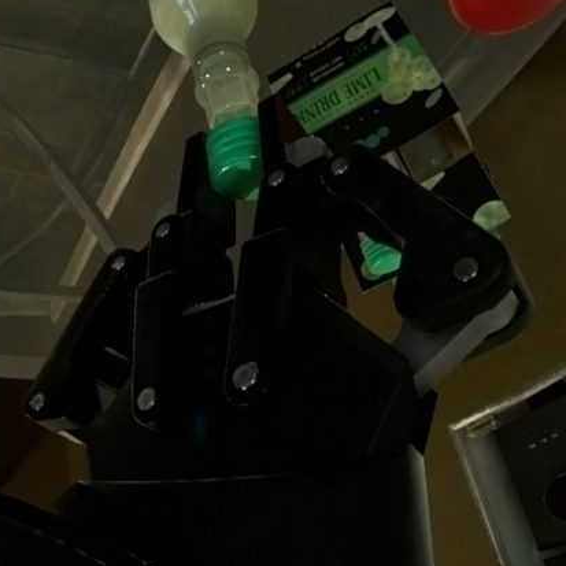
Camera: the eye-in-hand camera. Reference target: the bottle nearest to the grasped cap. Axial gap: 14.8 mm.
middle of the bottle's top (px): [236, 120]
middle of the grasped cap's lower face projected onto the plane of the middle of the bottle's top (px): [234, 107]

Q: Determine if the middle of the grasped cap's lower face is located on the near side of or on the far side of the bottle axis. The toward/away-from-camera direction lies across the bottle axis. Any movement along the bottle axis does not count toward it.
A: near side

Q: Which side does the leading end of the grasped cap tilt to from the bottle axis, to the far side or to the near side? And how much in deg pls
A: 0.1° to the near side
